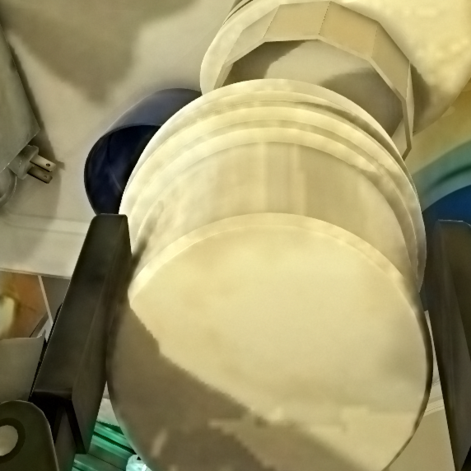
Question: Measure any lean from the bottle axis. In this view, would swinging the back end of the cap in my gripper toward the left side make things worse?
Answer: No

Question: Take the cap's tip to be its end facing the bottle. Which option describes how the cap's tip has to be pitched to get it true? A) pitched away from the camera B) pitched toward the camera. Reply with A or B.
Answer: B

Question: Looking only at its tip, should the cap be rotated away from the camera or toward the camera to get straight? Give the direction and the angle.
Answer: Toward the camera, 18°

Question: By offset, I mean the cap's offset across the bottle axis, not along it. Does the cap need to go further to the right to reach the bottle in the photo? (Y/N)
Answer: Y

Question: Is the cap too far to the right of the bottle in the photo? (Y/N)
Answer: N

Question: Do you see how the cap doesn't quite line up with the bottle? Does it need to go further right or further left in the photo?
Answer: It needs to go further right.
